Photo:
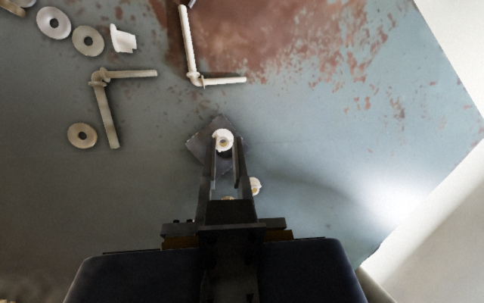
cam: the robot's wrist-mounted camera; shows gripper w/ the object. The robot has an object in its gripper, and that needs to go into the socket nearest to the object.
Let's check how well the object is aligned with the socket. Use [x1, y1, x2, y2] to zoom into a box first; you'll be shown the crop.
[190, 90, 290, 190]
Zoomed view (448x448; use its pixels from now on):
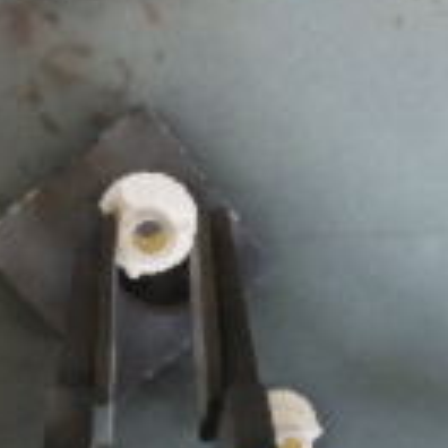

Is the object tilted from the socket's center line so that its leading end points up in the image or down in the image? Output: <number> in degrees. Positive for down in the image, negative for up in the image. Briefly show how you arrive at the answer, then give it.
Leading end at (147, 222)
10 mm back along its center line: (148, 230)
If it were straight, that would be at (148, 226)
The difference has a component of 4.2 px down in the image
At about 4.42 px/mm, that's 4.2 / 4.42 = 1.0 mm
Its tail end leans asin(1.0 / 10) = 6° that way, so its leading end points up in the image
Answer: -6

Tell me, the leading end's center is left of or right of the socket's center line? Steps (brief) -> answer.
Leading end at (147, 222), socket at (165, 261)
Gap along the axis ≈ 5.4 mm
Pushed straight in, it lands at (147, 220)
Its miss has a component of 17.6 px left
Scale that way ≈ 4.05 px/mm
Offset = 17.6 / 4.05 = 4.3 mm
Answer: Left

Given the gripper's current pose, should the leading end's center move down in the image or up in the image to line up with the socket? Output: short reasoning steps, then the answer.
Leading end at (147, 222), socket at (165, 261)
Gap along the axis ≈ 5.4 mm
Pushed straight in, it lands at (147, 220)
Its miss has a component of 40.9 px up in the image
Scale that way ≈ 4.01 px/mm
Offset = 40.9 / 4.01 = 10.2 mm
Answer: Down
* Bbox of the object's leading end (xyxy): [97, 172, 197, 270]
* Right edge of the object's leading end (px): (197, 221)
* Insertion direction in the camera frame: [-0.13, -0.16, 0.98]
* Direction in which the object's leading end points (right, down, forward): [-0.14, -0.25, 0.96]
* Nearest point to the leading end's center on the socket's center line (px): (166, 264)
